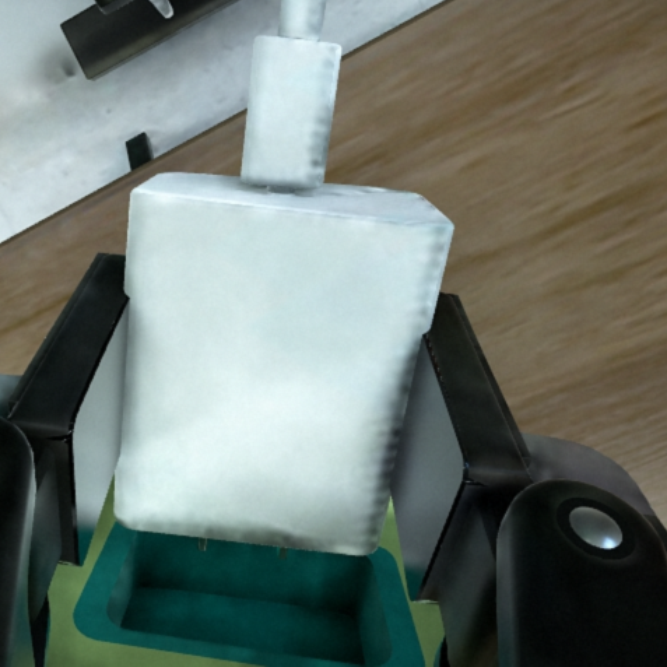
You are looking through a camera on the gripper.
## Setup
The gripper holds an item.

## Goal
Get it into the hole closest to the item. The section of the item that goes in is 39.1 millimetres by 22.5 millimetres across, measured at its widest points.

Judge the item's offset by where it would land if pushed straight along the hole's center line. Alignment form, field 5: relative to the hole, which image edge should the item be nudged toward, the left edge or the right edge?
Right edge
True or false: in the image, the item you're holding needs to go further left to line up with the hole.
False
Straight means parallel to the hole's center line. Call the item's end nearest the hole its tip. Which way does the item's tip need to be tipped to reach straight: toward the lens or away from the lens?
Toward the lens, by 3°.
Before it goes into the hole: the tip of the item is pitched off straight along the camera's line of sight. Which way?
Away from the lens
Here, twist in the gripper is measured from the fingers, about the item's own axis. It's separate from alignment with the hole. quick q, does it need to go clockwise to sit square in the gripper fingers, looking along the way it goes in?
yes
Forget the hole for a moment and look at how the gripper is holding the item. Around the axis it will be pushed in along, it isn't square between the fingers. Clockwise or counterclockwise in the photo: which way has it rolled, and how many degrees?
counterclockwise, 2 degrees
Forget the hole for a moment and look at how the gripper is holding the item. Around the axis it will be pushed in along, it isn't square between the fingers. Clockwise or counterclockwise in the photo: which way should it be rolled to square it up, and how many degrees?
clockwise, 2 degrees
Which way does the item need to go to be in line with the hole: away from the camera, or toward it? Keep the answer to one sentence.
It needs to go toward the camera.
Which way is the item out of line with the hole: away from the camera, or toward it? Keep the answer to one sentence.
It is out of line away from the camera.
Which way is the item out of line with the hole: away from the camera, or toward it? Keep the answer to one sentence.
It is out of line away from the camera.
